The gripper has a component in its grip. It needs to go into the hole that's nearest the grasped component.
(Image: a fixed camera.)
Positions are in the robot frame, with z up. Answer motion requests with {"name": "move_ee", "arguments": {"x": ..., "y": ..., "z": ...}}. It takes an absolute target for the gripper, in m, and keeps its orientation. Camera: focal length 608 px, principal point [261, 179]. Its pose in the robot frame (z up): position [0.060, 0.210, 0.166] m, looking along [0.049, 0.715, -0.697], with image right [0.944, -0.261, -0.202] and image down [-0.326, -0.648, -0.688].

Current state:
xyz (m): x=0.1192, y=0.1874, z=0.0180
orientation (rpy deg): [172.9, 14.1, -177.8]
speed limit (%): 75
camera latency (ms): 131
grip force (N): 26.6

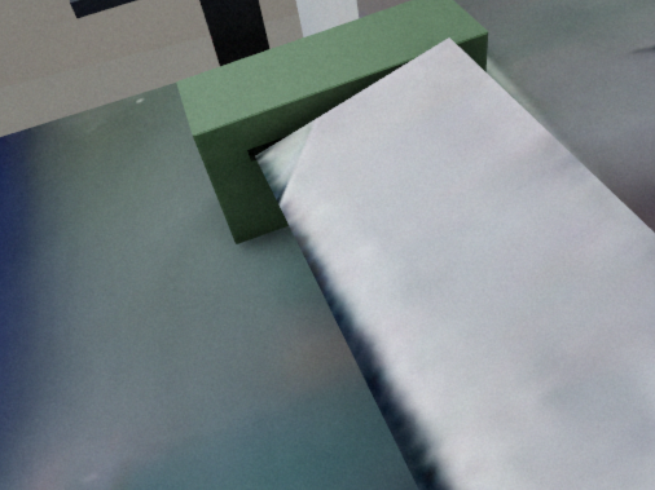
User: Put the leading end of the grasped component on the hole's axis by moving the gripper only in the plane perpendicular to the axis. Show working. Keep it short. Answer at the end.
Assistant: Now at x=0.1192, y=0.1874, z=0.0180
Move by x=-0.0003, y=0.0000, z=-0.0116
x: 0.1192 - 0.0003 = 0.1189
y: 0.1874 + 0.0000 = 0.1874
z: 0.0180 - 0.0116 = 0.0064
Answer: {"name": "move_ee", "arguments": {"x": 0.1189, "y": 0.1874, "z": 0.0064}}
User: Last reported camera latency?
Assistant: 131 ms
